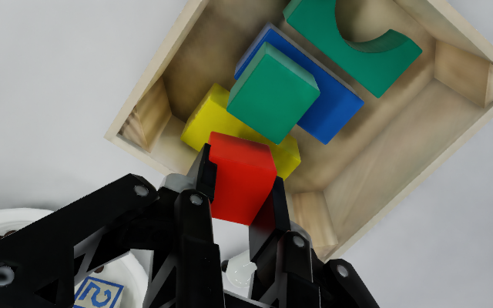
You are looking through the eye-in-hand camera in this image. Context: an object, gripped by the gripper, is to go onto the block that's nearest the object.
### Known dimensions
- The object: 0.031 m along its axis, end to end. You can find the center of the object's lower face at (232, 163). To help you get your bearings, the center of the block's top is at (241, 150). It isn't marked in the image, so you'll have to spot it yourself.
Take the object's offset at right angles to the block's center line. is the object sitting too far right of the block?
no
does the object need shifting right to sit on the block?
yes
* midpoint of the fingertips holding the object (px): (234, 175)
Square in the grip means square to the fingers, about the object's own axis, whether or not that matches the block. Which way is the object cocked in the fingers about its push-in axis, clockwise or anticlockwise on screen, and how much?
anticlockwise, 12°
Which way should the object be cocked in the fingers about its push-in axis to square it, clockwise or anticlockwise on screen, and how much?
clockwise, 12°
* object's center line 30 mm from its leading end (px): (235, 192)
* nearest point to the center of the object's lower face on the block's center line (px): (239, 166)
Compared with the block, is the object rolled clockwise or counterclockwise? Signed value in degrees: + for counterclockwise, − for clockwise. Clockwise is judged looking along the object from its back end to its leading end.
20
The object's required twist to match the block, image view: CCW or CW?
CW
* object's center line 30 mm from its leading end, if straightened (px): (228, 195)
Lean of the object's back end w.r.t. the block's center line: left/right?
right
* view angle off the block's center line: 26°
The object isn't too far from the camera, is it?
No, it isn't.
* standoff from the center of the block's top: 17.8 mm
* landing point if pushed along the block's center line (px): (234, 147)
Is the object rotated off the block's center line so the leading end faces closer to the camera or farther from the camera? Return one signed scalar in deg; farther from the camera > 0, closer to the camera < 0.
3
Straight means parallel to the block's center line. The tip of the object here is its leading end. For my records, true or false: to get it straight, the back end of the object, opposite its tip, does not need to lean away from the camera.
False
